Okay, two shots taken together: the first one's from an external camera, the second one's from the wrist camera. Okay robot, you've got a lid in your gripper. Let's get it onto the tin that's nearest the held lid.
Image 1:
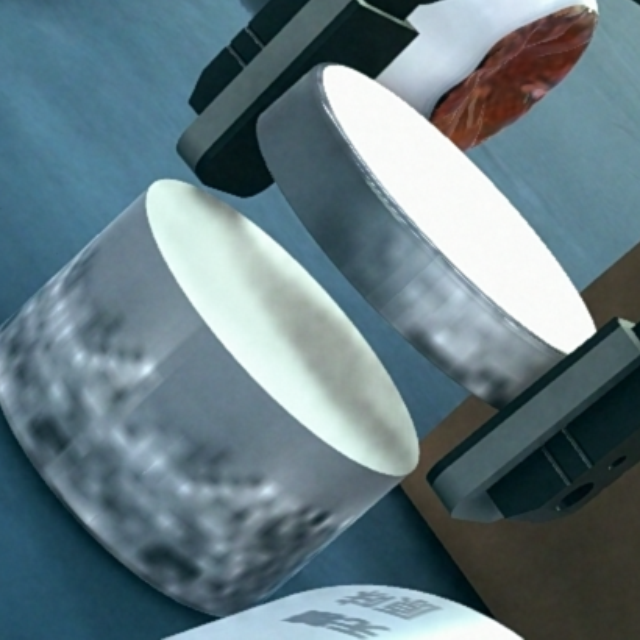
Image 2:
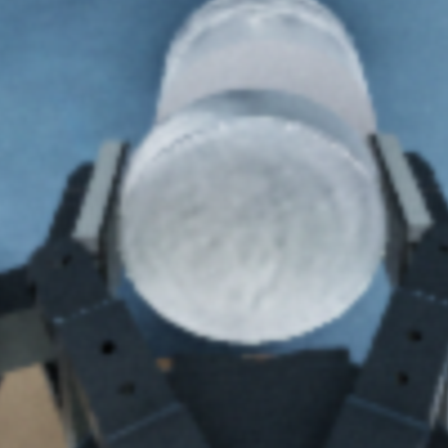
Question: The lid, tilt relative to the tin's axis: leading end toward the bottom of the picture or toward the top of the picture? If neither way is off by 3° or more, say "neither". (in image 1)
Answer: neither
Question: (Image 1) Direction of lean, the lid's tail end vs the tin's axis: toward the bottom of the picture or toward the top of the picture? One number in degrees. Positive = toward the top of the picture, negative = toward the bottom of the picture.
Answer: +1
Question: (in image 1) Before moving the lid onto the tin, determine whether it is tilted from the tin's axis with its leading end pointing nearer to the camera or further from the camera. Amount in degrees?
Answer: 0°
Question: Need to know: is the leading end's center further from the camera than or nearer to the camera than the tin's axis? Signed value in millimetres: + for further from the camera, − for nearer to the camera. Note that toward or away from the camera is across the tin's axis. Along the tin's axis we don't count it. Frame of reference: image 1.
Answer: +2.1
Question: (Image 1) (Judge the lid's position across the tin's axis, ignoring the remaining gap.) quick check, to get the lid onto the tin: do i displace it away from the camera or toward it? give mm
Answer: toward the camera, 2.1 mm
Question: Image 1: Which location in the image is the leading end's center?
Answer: (402, 263)
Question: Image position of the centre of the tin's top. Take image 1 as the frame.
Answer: (284, 324)
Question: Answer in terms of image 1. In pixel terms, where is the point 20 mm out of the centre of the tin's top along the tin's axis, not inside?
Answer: (380, 237)
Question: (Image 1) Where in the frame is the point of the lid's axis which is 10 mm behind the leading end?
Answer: (450, 219)
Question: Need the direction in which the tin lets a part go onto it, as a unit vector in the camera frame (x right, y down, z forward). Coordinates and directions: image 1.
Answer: [-0.70, 0.65, 0.30]
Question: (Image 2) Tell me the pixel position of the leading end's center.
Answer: (251, 202)
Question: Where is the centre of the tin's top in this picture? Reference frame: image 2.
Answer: (265, 141)
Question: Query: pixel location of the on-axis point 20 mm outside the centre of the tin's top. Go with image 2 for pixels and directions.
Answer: (268, 190)
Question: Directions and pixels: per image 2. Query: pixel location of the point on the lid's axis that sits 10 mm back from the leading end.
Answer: (253, 230)
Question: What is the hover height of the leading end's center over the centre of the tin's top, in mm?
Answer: 19.3 mm
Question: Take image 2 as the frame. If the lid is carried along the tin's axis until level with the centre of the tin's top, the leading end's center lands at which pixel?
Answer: (250, 154)
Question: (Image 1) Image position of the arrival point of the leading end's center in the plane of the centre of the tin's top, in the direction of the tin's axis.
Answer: (310, 346)
